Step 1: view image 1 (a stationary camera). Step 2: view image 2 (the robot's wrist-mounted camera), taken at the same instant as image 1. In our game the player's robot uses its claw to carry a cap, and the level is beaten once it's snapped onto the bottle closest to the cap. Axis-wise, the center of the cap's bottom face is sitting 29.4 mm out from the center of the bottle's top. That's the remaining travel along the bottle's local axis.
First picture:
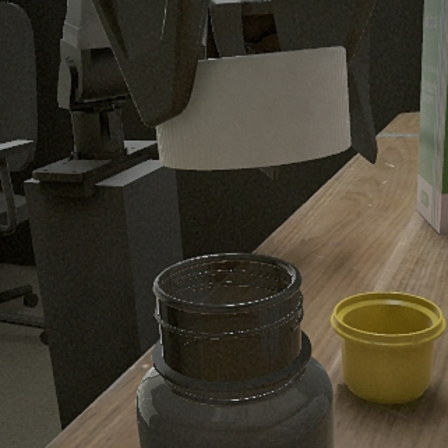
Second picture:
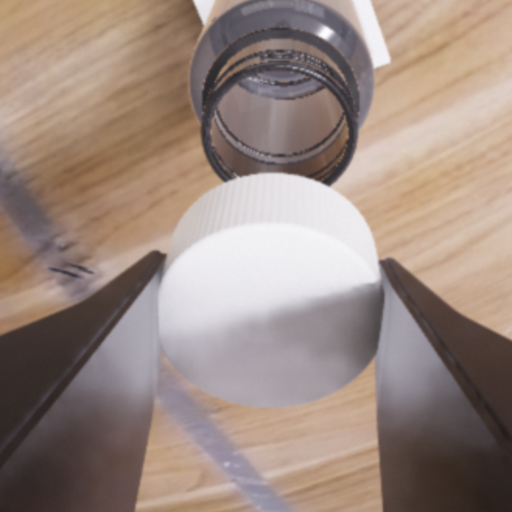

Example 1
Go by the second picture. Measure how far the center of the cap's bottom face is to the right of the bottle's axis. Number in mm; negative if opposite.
0

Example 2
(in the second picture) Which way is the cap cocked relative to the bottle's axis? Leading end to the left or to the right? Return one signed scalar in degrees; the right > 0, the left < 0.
0

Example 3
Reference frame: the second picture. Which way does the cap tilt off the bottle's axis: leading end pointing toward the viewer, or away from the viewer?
away

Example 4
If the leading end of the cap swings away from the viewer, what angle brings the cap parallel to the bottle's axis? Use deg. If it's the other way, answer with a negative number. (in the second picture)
-4

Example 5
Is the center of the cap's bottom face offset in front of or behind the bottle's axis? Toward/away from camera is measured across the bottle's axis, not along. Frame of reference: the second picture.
behind

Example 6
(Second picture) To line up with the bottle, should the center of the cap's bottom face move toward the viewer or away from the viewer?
toward
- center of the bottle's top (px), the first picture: (227, 276)
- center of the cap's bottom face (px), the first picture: (254, 152)
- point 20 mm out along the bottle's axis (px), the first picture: (221, 189)
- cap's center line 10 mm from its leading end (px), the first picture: (250, 101)
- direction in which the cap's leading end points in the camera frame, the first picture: [0.10, 0.96, 0.27]
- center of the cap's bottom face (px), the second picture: (272, 265)
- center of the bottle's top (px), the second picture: (279, 137)
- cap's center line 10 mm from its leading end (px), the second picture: (270, 296)
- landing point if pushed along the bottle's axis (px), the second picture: (276, 185)
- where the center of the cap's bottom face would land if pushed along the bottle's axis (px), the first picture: (260, 290)

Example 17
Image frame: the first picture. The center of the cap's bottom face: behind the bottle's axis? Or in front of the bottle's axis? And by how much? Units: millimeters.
9 mm in front

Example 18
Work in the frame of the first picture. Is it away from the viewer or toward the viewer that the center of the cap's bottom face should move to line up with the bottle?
away

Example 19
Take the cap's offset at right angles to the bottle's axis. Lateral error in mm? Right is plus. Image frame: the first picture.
7 mm

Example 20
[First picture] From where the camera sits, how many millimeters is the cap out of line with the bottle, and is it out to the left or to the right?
7 mm, to the right
